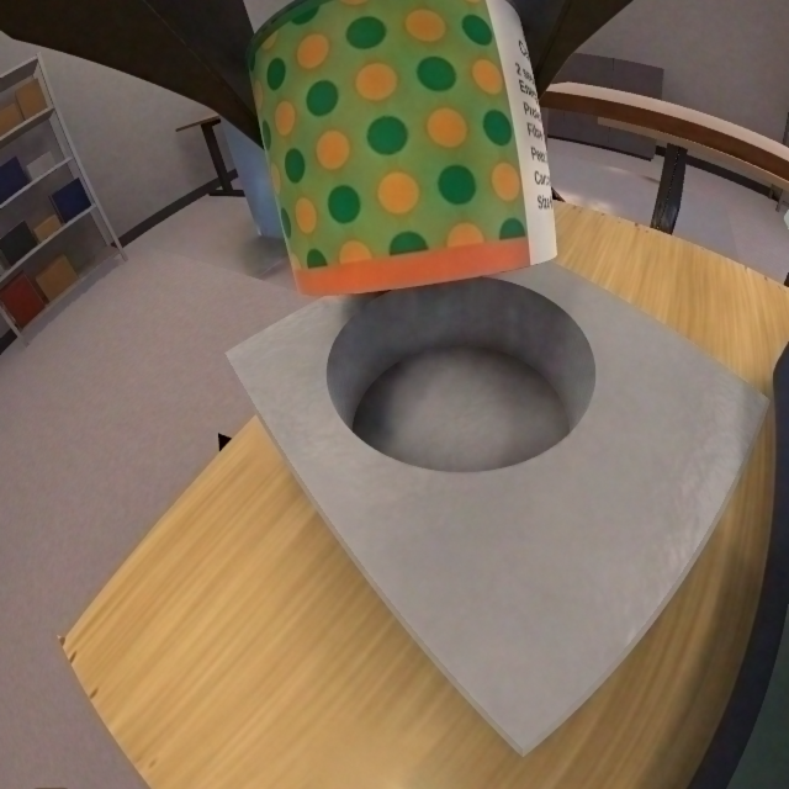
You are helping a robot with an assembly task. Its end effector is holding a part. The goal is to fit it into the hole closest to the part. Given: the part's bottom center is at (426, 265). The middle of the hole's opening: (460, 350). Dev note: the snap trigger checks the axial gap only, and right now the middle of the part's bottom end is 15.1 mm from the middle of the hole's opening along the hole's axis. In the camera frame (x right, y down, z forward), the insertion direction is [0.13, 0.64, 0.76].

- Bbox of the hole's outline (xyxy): [326, 275, 595, 472]
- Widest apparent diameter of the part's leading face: 261 px
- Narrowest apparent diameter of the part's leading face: 31 px
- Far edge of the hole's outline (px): (453, 275)
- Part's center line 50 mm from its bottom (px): (389, 66)
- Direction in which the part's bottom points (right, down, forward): [0.17, 0.90, 0.41]
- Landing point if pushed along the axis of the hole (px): (430, 314)
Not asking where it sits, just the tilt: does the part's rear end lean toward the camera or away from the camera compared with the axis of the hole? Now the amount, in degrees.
Away, 25°
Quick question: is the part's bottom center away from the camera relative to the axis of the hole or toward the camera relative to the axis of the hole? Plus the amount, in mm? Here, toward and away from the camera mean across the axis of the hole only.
Away, 13.8 mm
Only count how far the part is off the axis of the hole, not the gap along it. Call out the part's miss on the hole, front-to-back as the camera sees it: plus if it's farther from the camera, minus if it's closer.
+13.8 mm
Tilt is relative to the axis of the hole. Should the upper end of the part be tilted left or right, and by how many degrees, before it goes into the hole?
Right, 5 degrees
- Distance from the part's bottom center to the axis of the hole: 15.4 mm
